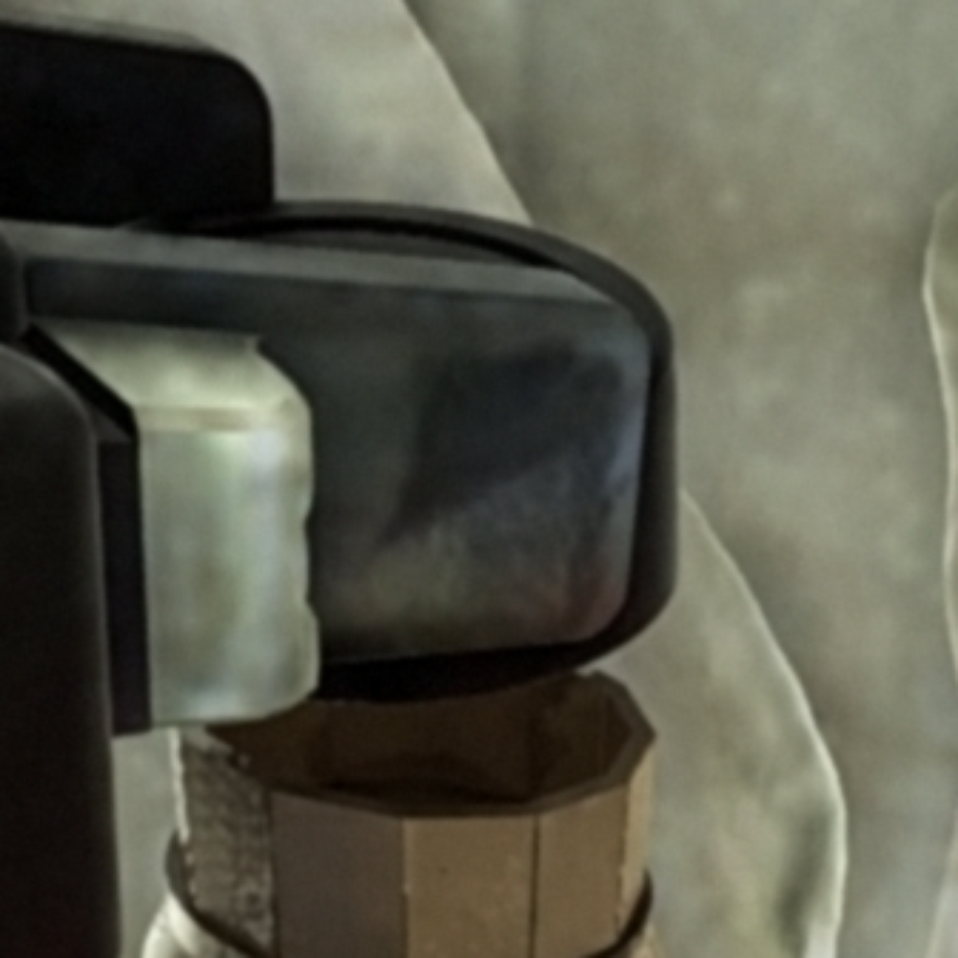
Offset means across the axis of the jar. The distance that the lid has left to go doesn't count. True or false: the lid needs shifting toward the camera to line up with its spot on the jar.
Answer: False
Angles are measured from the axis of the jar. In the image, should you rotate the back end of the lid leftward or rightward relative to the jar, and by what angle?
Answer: Rightward, 8°
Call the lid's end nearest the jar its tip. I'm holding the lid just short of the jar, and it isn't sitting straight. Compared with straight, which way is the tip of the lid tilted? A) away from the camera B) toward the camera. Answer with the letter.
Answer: A
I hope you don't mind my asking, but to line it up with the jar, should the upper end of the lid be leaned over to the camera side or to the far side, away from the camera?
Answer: Far side
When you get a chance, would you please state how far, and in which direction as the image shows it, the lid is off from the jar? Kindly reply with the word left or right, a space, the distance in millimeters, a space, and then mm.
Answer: left 2.0 mm
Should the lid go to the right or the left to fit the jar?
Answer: It should go to the right.
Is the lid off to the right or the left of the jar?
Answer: It's off to the left.
